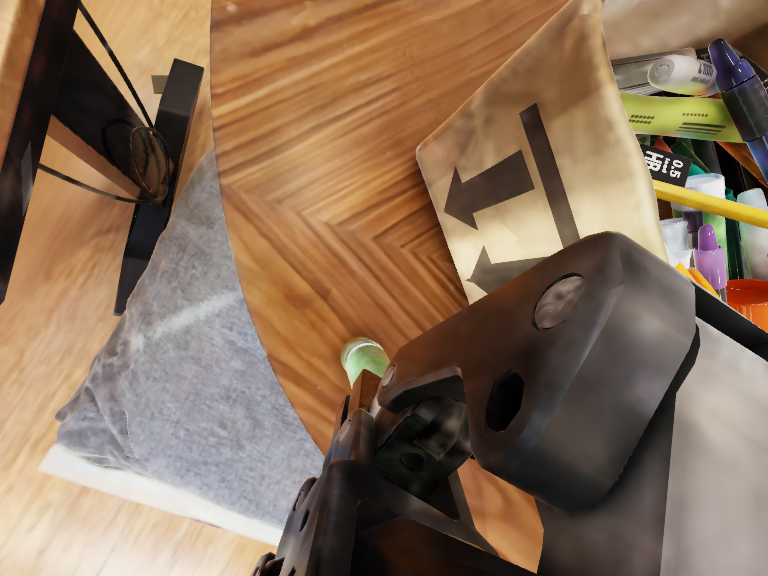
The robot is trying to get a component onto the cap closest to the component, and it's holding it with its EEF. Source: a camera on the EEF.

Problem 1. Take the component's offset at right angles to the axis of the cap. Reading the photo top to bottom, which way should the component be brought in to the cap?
Toward the bottom
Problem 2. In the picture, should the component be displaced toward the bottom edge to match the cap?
Yes
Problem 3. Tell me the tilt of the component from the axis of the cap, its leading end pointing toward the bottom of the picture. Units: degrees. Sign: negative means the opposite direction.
-18
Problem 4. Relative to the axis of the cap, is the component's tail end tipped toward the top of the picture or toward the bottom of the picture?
down
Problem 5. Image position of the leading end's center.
(365, 359)
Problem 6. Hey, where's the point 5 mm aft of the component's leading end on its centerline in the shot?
(367, 364)
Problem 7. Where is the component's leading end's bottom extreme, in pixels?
(363, 375)
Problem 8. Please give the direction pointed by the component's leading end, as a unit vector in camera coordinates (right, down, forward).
[-0.24, -0.31, 0.92]
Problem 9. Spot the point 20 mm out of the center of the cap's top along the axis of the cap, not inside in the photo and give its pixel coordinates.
(374, 368)
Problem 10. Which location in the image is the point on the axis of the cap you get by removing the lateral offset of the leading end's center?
(365, 360)
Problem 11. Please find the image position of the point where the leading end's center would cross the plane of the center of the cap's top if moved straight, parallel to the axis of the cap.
(363, 357)
